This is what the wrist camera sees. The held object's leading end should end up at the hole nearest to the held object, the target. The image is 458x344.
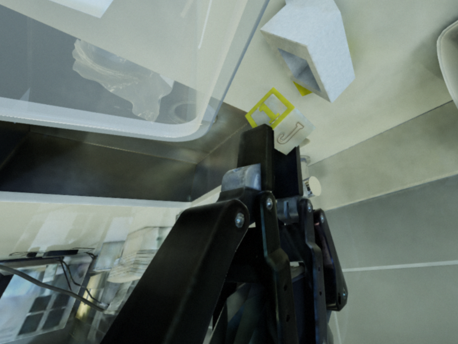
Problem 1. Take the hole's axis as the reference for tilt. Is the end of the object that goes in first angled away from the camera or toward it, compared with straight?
toward

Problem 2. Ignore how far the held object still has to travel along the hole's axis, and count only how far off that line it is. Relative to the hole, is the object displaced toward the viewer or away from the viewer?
Toward the viewer

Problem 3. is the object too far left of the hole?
no

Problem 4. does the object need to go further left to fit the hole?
yes

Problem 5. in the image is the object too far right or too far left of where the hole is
too far right
